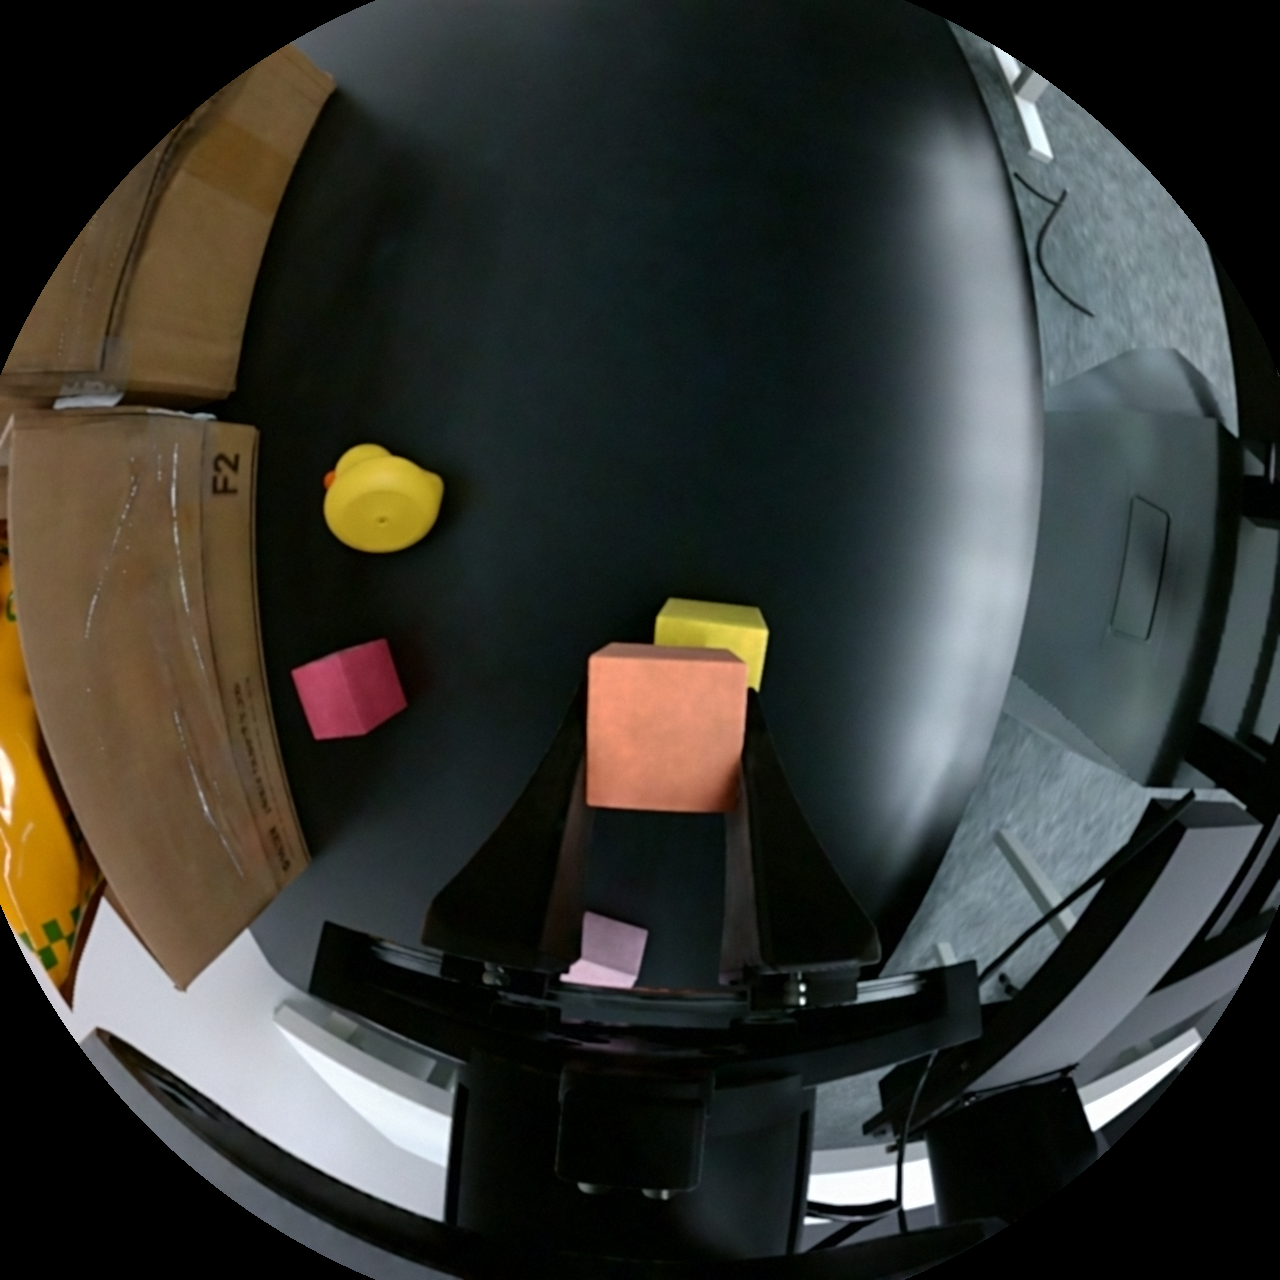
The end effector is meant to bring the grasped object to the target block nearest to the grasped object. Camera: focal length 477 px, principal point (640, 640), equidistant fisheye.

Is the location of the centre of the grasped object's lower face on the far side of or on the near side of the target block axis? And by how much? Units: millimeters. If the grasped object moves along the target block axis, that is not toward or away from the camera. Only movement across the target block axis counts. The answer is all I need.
6.7 mm to the far side

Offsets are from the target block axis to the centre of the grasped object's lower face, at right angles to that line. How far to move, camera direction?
6.7 mm toward the camera.

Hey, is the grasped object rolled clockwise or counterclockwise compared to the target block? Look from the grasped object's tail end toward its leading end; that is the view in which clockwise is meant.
Counterclockwise

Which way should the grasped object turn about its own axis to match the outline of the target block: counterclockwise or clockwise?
Clockwise

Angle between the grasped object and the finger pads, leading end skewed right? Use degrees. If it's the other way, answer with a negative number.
-0.3

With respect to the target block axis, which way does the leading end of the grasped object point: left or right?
Left

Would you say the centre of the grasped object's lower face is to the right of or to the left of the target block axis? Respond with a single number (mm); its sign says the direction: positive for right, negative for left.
-9.4

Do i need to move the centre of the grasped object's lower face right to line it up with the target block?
Yes

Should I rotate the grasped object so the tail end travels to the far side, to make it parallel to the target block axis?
Yes
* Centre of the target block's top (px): (705, 675)
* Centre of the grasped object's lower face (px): (666, 705)
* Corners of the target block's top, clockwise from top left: (655, 615), (768, 629), (751, 732), (645, 718)
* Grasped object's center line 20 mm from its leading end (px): (666, 722)
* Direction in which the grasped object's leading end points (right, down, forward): [0.06, -0.08, 1.00]
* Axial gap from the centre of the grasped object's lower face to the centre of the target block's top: 13.7 mm
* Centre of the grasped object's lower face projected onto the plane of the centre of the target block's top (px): (671, 689)
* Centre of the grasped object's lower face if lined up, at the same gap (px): (703, 691)
